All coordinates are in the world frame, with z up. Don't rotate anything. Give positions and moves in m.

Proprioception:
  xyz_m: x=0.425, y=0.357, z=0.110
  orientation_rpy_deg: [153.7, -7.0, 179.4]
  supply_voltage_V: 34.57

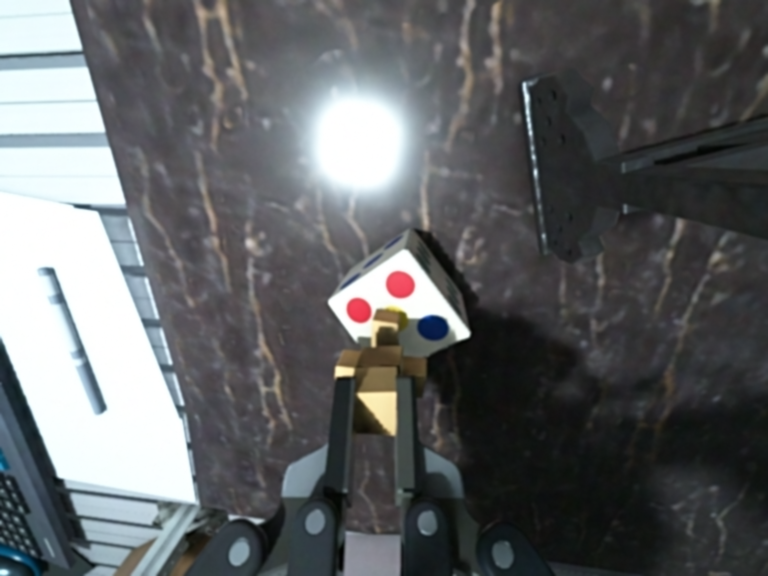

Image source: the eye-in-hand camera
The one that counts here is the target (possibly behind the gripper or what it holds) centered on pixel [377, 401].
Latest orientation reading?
[153.7, -7.0, 179.4]
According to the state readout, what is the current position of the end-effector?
x=0.425, y=0.357, z=0.110
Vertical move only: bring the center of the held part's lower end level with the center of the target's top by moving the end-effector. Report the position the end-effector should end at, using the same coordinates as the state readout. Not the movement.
x=0.425, y=0.357, z=0.108
